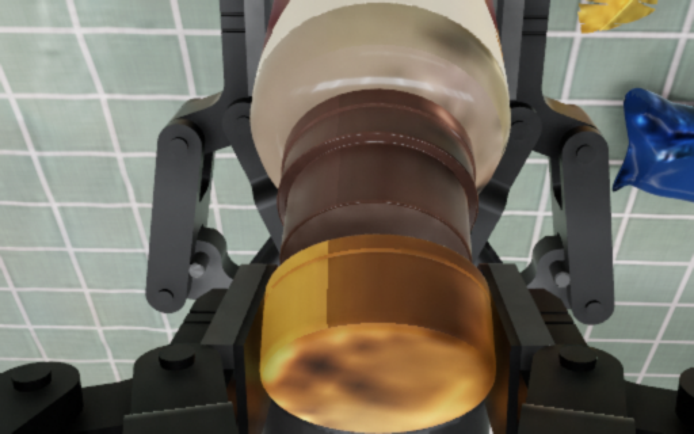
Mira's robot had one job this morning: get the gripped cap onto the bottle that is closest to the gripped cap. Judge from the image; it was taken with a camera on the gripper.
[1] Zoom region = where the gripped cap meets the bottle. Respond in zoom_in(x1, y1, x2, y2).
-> zoom_in(200, 70, 540, 410)
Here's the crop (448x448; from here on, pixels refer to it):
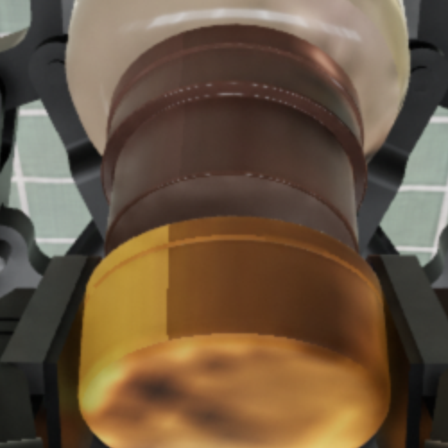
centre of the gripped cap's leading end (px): (232, 306)
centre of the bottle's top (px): (230, 263)
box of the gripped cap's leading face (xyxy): [84, 215, 381, 379]
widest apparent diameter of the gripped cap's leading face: 297 px
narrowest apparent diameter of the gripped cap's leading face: 164 px
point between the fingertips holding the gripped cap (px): (233, 332)
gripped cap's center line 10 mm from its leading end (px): (233, 371)
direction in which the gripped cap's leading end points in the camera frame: [0.02, -0.77, 0.63]
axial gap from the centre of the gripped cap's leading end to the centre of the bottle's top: 0.48 cm
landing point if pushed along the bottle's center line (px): (233, 278)

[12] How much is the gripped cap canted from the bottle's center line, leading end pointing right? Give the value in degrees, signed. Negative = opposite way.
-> -1

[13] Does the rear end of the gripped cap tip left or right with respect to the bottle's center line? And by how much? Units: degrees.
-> 1 degree right

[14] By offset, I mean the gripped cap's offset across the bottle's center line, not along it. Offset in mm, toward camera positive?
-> -3.2 mm

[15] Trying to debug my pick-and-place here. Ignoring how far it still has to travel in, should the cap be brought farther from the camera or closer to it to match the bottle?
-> Closer

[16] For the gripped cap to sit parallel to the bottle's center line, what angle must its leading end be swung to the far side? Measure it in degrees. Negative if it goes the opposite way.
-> 5

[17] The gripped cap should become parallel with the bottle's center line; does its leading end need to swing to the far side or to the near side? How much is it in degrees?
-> 5 degrees to the far side
